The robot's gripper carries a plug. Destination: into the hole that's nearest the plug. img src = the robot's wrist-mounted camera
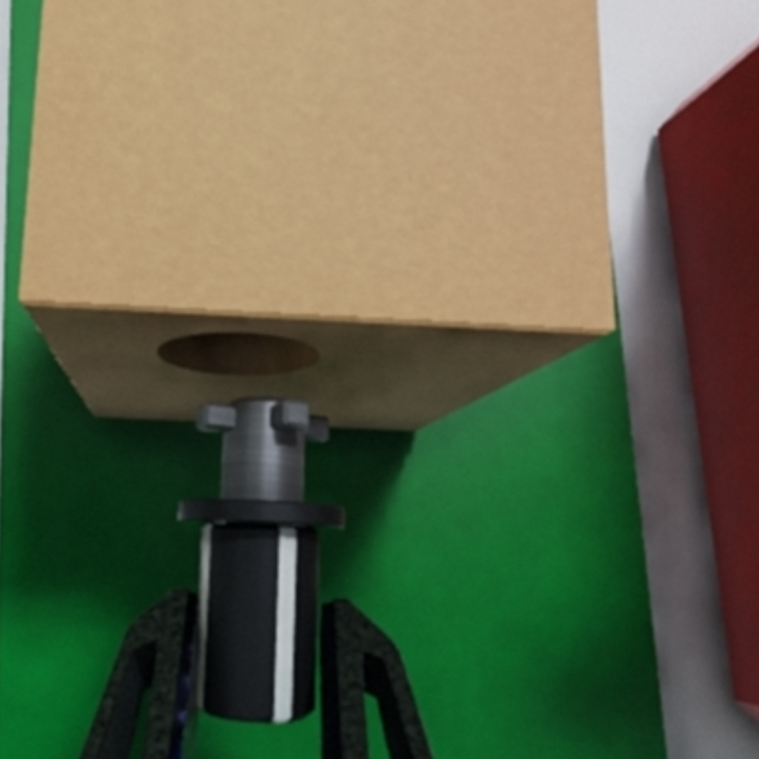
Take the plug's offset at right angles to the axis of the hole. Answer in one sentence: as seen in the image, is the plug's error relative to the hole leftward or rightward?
Its error is rightward.

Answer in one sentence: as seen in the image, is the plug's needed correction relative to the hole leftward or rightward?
Its needed correction is leftward.

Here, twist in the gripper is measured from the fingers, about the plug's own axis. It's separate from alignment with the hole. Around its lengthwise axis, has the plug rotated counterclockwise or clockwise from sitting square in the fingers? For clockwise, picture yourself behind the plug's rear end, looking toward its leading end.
Counterclockwise

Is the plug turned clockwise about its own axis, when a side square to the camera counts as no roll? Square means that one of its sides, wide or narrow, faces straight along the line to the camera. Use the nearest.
No

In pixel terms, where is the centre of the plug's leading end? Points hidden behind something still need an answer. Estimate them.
(265, 403)

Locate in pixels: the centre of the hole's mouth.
(238, 356)

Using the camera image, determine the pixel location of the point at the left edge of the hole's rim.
(157, 354)

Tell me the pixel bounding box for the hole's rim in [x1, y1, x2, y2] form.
[156, 332, 320, 375]

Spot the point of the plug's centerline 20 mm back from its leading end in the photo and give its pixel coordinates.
(260, 538)

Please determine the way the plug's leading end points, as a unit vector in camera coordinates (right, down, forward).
[0.04, -0.99, 0.15]

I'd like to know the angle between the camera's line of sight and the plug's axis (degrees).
79

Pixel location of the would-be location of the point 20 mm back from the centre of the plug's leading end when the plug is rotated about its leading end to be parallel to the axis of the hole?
(261, 538)

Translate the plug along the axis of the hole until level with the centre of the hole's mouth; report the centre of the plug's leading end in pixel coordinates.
(266, 357)
